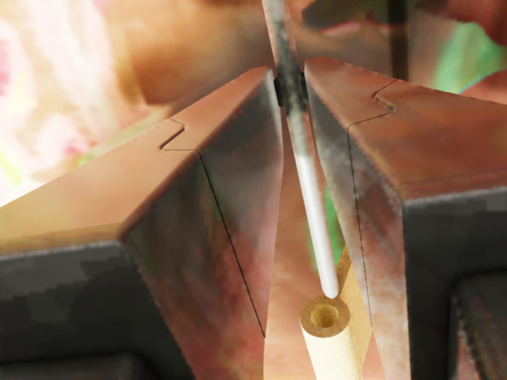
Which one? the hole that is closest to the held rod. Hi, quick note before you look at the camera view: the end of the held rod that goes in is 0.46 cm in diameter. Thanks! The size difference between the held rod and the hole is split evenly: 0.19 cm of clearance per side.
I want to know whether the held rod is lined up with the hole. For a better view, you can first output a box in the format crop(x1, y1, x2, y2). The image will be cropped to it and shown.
crop(240, 170, 410, 340)
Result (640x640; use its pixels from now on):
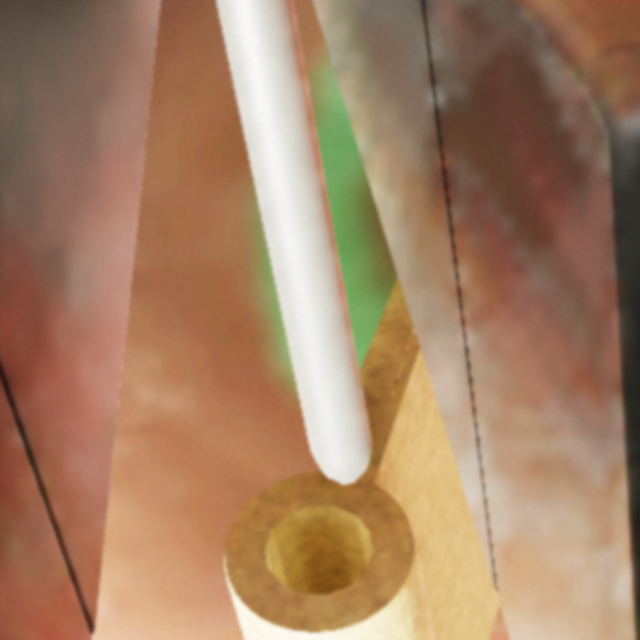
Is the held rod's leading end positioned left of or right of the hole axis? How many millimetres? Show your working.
Leading end at [347, 475], hole at [318, 549]
Gap along the axis ≈ 11.3 mm
Pushed straight in, it lands at [366, 563]
Its miss has a component of 43.2 px right
Scale that way ≈ 12.9 px/mm
Offset = 43.2 / 12.9 = 3.3 mm
Final answer: Right, 3.3 mm
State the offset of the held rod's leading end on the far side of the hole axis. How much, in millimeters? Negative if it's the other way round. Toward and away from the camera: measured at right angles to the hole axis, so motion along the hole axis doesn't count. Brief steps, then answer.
Leading end at [347, 475], hole at [318, 549]
Gap along the axis ≈ 11.3 mm
Pushed straight in, it lands at [366, 563]
Its miss has a component of 23.5 px closer to the camera
Scale that way ≈ 10.9 px/mm
Offset = 23.5 / 10.9 = 2.2 mm
Final answer: -2.2
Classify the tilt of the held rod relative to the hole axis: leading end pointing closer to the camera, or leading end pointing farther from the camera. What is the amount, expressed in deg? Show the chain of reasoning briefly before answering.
Leading end at [347, 475]
30 mm back along its center line: [291, 189]
If it were straight, that would be at [285, 196]
The difference has a component of 5.4 px farther from the camera
At about 11.08 px/mm, that's 5.4 / 11.08 = 0.5 mm
Its tail end leans asin(0.5 / 30) = 1° that way, so its leading end points closer to the camera
Final answer: Closer, 1 degree
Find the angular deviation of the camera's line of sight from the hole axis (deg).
35 degrees
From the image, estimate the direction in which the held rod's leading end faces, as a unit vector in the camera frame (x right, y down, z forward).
[0.21, 0.74, 0.64]
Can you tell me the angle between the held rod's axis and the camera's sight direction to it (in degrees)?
38 degrees
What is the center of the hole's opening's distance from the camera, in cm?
16.8 cm
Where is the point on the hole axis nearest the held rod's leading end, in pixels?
[297, 461]
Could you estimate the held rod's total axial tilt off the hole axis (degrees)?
1 degree
